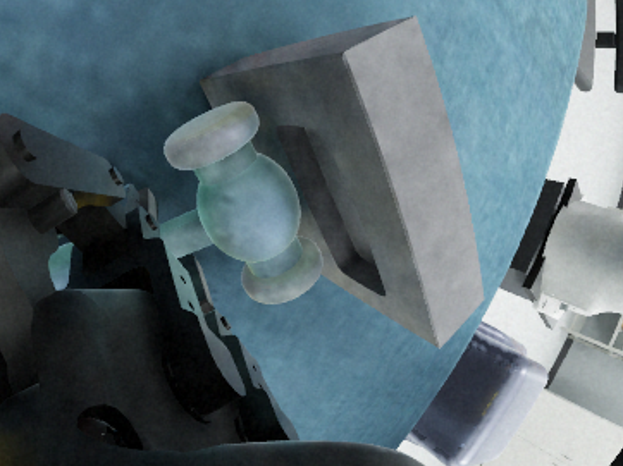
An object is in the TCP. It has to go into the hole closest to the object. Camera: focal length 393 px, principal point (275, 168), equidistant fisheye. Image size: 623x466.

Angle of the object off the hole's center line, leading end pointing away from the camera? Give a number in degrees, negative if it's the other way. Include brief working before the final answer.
If it were straight, the object would be seen about 70° from end-on
It's seen about 92° from end-on
Its tail end leans 92 - 70 = 22° away from the camera, so its leading end points toward the camera
=> -22
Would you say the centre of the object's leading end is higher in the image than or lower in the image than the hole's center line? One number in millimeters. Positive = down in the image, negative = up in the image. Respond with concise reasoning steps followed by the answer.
Leading end at (295, 188), hole at (333, 215)
Gap along the axis ≈ 6.6 mm
Pushed straight in, it lands at (309, 178)
Its miss has a component of 44.1 px up in the image
Scale that way ≈ 2.69 px/mm
Offset = 44.1 / 2.69 = 16.4 mm
=> -16.4
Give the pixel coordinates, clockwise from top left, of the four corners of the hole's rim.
(270, 123), (323, 129), (391, 302), (338, 271)
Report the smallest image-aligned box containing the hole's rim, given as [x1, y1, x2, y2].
[270, 123, 391, 302]
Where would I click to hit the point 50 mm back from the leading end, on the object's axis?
(175, 238)
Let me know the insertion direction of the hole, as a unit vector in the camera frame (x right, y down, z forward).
[0.79, -0.52, 0.33]
